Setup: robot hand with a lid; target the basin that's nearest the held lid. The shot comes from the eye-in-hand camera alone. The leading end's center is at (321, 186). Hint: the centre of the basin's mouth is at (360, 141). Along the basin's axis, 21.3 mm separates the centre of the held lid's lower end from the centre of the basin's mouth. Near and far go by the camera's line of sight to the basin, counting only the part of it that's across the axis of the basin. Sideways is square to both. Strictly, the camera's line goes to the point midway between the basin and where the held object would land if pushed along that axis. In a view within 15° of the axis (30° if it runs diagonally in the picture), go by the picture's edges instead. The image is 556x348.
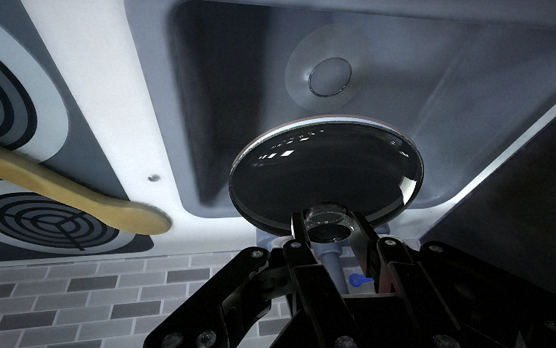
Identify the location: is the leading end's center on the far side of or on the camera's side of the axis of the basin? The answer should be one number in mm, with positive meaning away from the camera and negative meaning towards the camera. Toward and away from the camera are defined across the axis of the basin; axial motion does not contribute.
+5
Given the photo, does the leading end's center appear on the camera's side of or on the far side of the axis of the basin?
Far side
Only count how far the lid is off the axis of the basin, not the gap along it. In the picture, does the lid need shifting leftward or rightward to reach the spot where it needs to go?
It needs shifting rightward.
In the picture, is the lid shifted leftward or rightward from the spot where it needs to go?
It's shifted leftward.
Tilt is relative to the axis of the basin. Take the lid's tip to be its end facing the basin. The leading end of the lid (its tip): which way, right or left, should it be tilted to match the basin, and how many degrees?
Left, 7°
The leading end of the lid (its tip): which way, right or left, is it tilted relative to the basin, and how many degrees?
Right, 7°
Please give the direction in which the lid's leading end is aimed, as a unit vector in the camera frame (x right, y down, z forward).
[-0.01, -0.79, 0.61]
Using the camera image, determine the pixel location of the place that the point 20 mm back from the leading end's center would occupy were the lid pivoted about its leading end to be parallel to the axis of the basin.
(328, 211)
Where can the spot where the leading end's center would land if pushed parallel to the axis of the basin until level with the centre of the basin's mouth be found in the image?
(314, 162)
